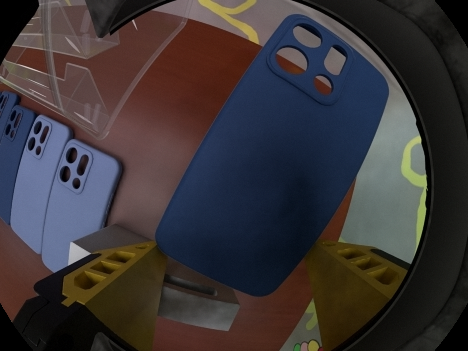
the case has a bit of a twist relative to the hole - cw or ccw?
cw
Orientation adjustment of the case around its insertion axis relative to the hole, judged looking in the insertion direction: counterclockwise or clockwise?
counterclockwise
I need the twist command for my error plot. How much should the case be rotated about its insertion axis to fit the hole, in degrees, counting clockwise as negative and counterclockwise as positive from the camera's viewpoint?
6°
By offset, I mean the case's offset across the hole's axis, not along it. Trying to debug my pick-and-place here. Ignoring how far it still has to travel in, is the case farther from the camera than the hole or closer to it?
Closer
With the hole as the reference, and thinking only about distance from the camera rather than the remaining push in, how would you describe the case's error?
Closer to the camera than the target
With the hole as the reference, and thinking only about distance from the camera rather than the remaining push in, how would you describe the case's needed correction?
Further from the camera
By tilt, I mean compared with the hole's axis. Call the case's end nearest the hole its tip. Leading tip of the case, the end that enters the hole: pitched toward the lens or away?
Away
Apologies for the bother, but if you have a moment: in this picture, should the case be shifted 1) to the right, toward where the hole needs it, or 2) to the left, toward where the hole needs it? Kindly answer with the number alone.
2
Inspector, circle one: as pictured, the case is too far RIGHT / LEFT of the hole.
Right
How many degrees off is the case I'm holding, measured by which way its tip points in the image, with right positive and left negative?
-10°
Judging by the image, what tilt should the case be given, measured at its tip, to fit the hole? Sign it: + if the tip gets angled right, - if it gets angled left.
10°
